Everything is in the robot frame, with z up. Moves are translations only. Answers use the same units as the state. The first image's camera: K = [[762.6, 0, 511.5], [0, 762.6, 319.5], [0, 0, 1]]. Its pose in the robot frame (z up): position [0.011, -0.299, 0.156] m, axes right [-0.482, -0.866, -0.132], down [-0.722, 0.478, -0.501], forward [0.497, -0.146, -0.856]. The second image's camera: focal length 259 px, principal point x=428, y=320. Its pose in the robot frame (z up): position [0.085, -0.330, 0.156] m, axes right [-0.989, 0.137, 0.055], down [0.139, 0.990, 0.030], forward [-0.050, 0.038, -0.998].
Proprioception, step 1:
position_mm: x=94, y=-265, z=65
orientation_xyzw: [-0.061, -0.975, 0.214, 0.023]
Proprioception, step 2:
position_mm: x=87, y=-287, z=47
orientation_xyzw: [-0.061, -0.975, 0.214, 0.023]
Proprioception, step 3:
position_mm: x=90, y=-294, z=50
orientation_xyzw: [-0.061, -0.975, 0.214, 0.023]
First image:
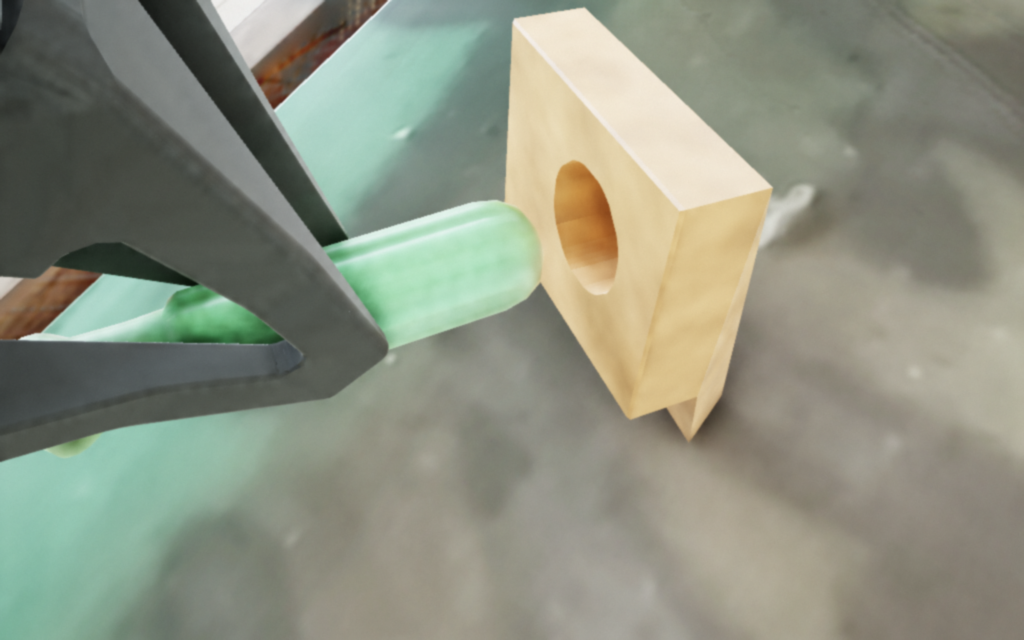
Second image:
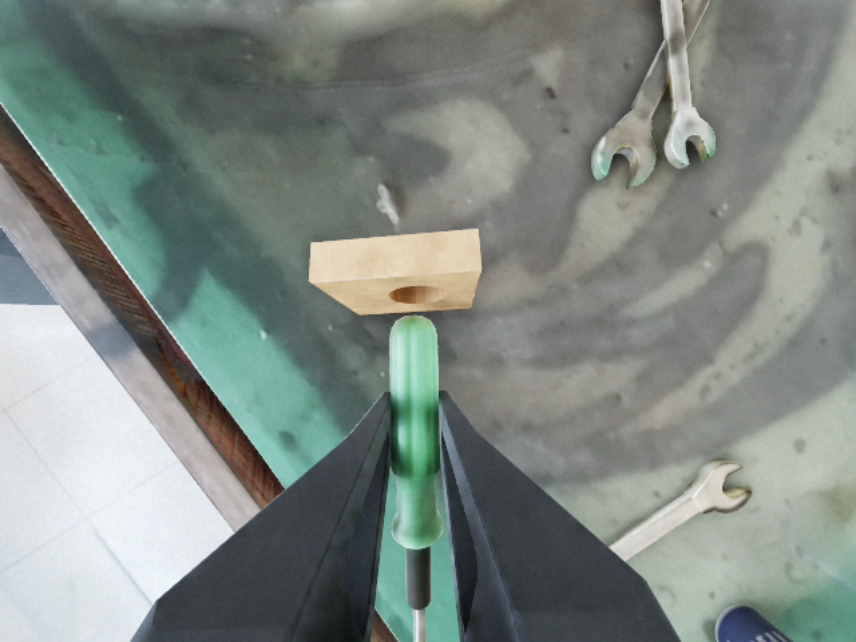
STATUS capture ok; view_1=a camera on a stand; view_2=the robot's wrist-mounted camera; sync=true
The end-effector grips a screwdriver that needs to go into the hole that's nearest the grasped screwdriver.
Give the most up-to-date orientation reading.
[-0.061, -0.975, 0.214, 0.023]

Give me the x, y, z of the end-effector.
x=90, y=-294, z=50

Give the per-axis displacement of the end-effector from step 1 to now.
x=-4, y=-29, z=-15
